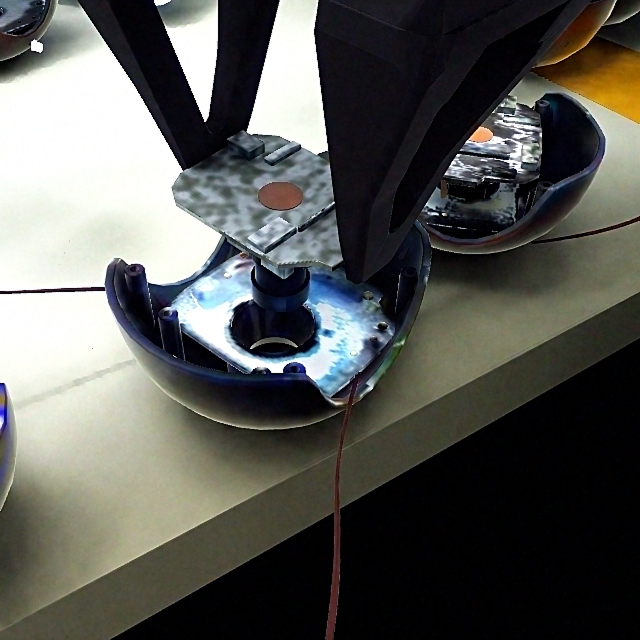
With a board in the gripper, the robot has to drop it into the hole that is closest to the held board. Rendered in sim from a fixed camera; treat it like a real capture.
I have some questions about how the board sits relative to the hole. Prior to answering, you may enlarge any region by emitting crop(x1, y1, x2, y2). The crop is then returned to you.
crop(170, 120, 450, 400)
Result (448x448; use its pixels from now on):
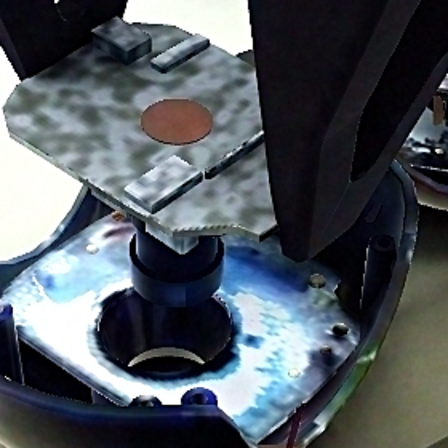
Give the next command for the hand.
Tilt the board's upper end 4° away from the viewer, pivoting on its bottom. Move the board 2.2 mm to the left. Then guide it straight in.
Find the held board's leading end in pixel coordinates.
(176, 275)
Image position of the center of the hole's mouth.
(165, 323)
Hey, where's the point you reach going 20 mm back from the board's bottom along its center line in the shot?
(176, 187)
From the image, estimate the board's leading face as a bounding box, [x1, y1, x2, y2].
[130, 243, 222, 309]
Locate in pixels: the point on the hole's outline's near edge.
(166, 372)
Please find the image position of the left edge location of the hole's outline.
(97, 325)
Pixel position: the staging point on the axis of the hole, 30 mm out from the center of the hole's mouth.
(161, 188)
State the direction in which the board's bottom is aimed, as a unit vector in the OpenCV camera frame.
[-0.04, 0.68, 0.74]
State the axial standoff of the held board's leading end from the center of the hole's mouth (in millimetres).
10.1
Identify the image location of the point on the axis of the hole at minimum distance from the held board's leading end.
(163, 281)
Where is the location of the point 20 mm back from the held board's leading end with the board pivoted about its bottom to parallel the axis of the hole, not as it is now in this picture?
(174, 182)
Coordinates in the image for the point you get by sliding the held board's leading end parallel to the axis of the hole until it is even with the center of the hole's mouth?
(177, 317)
